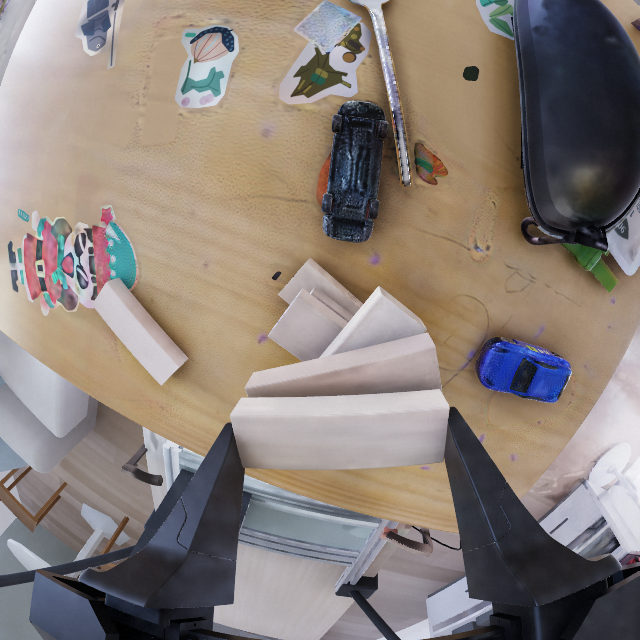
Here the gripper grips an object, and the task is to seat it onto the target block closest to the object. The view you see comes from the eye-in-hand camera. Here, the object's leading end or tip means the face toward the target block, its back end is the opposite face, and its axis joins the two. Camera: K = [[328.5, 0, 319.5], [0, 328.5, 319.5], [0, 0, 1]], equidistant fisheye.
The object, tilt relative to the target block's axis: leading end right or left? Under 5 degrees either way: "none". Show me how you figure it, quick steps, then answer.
Leading end at (340, 422)
10 mm back along its center line: (340, 437)
If it were straight, that would be at (339, 439)
The difference has a component of 0.3 px right
At about 2.8 px/mm, that's 0.3 / 2.8 = 0.1 mm
Its back end leans asin(0.1 / 10) = 1° that way, so its leading end points left
So: none
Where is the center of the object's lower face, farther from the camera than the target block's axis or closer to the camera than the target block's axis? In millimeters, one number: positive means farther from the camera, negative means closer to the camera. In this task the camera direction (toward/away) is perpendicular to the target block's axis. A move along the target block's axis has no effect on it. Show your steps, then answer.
Leading end at (340, 422), target block at (343, 396)
Gap along the axis ≈ 5.1 mm
Pushed straight on, it lands at (341, 415)
Its miss has a component of 18.8 px farther from the camera
Scale that way ≈ 2.12 px/mm
Offset = 18.8 / 2.12 = 8.9 mm
So: 8.9
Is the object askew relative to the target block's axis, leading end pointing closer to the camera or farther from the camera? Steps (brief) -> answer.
Leading end at (340, 422)
10 mm back along its center line: (340, 437)
If it were straight, that would be at (339, 439)
The difference has a component of 1.7 px closer to the camera
At about 2.14 px/mm, that's 1.7 / 2.14 = 0.8 mm
Its back end leans asin(0.8 / 10) = 5° that way, so its leading end points farther from the camera
So: Farther
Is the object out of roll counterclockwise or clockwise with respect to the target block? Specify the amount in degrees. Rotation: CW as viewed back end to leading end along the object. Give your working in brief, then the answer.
Across its leading end, its midline runs from (246, 423) to (437, 416)
Matched to the target block, that would run from (251, 438) to (437, 399)
So it's rolled about 11° clockwise
So: Clockwise, 11 degrees
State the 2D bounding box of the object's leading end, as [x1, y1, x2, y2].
[241, 388, 439, 448]
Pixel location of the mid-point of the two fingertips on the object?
(334, 424)
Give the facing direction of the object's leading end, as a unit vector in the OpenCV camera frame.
[0.08, -0.24, 0.97]
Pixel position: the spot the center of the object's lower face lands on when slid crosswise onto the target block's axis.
(343, 403)
